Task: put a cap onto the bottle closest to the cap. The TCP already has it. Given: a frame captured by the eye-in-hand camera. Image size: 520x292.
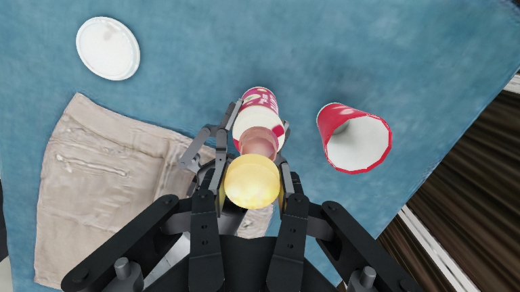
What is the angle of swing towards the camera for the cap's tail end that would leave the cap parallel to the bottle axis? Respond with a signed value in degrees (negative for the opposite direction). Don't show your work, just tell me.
3

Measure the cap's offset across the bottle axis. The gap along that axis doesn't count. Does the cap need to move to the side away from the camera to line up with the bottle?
Yes
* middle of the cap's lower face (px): (253, 174)
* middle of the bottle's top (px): (258, 153)
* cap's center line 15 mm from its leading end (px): (252, 187)
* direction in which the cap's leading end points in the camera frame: [0.01, -0.47, 0.88]
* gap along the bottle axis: 39.2 mm
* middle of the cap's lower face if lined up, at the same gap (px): (258, 176)
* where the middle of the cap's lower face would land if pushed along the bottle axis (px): (254, 151)
